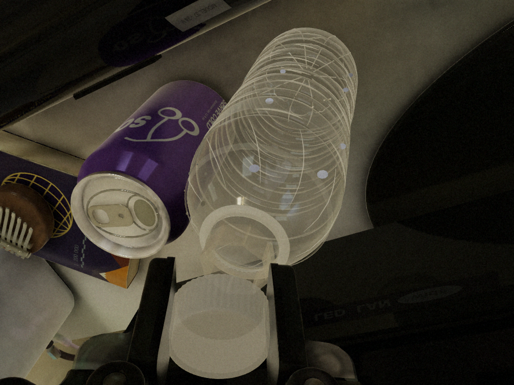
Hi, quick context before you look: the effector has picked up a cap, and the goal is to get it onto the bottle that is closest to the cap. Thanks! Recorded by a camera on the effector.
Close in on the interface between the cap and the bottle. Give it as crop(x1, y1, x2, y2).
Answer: crop(150, 200, 300, 350)
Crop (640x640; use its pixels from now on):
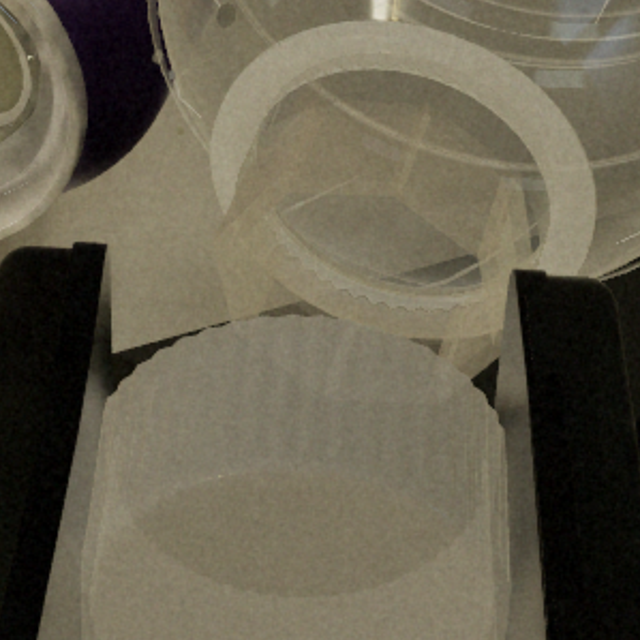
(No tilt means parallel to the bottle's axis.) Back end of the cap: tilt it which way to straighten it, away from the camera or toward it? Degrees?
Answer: Away from the camera, 4.5°
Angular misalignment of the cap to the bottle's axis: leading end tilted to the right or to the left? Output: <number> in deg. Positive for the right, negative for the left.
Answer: -12.5
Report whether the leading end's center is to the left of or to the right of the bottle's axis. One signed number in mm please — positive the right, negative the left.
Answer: +0.3
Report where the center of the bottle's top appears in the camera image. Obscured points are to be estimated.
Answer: (362, 295)
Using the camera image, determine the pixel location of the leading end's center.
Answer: (300, 471)
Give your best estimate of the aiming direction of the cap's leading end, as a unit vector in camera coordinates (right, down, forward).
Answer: [-0.02, -0.54, 0.84]
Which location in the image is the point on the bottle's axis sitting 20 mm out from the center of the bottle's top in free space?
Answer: (288, 491)
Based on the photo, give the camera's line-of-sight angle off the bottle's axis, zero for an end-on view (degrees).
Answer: 44.6
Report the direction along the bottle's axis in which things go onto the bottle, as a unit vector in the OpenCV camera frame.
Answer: [0.21, -0.54, 0.82]
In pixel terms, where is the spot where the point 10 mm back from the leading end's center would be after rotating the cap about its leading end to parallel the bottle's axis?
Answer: (258, 584)
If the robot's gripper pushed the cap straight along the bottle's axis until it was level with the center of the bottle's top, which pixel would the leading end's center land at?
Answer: (365, 295)
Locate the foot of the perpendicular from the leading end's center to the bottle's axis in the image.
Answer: (296, 471)
